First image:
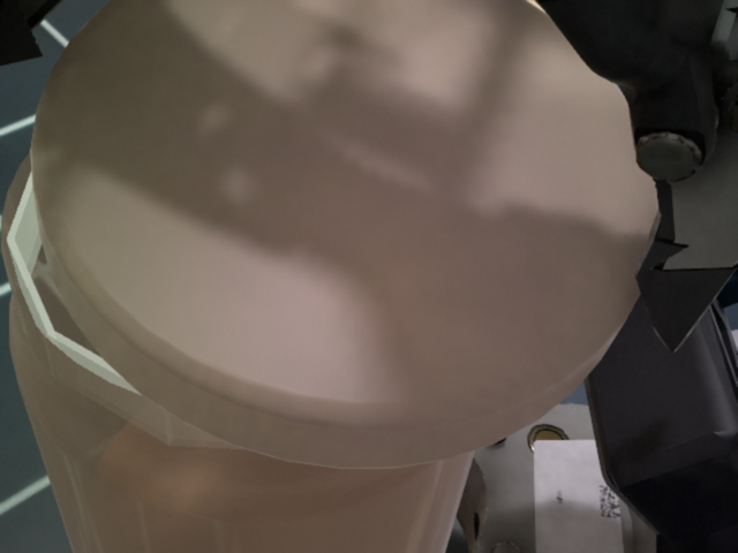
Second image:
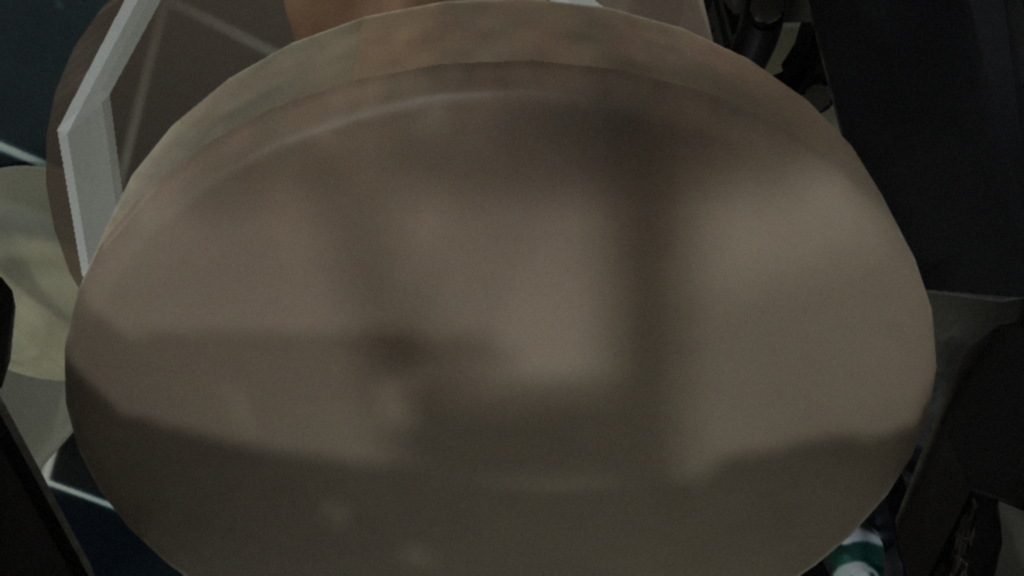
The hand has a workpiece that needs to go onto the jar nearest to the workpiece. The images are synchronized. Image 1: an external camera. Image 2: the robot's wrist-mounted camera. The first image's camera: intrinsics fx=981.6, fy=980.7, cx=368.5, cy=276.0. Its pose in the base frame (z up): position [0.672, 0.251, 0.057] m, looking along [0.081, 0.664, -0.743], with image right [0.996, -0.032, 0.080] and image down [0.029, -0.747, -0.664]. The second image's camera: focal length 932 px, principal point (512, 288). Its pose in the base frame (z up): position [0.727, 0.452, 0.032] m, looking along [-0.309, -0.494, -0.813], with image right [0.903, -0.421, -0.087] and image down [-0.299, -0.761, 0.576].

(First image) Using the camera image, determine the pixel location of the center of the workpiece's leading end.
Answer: (345, 199)
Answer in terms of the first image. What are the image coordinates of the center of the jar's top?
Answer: (265, 210)
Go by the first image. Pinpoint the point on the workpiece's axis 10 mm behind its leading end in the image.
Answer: (353, 164)
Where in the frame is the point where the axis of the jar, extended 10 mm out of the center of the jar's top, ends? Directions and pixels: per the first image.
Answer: (265, 173)
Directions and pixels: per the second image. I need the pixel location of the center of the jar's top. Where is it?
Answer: (386, 258)
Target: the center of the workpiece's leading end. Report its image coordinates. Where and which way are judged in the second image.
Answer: (502, 359)
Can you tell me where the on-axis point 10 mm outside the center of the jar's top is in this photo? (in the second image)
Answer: (372, 297)
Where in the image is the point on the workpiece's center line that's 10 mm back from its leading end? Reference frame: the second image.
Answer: (504, 413)
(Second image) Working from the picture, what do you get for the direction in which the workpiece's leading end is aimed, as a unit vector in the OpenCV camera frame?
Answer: [-0.03, -0.65, 0.76]
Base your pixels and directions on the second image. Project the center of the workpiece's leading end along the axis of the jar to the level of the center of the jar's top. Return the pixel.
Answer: (512, 292)
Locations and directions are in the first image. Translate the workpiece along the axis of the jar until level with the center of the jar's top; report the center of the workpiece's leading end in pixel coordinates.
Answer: (340, 258)
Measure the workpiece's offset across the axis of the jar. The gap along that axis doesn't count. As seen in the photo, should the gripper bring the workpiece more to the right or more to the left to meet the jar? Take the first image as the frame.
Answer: It should bring it more to the left.
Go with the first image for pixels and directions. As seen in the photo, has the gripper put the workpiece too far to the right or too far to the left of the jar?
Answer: It has put it too far to the right.
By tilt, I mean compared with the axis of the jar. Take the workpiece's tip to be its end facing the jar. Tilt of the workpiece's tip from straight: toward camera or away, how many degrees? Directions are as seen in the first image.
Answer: Away, 8°
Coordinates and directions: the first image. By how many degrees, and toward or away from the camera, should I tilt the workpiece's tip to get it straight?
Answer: 8 degrees, toward the camera.
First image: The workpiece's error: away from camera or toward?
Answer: Toward the camera.
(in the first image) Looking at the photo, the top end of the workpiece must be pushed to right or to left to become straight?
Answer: left
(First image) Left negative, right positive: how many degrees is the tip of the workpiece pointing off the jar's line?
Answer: -4°
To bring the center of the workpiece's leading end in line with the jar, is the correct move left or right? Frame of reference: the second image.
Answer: Left
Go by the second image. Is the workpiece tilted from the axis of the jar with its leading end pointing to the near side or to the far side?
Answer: Near side
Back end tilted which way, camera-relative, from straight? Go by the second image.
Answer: Away from the camera.
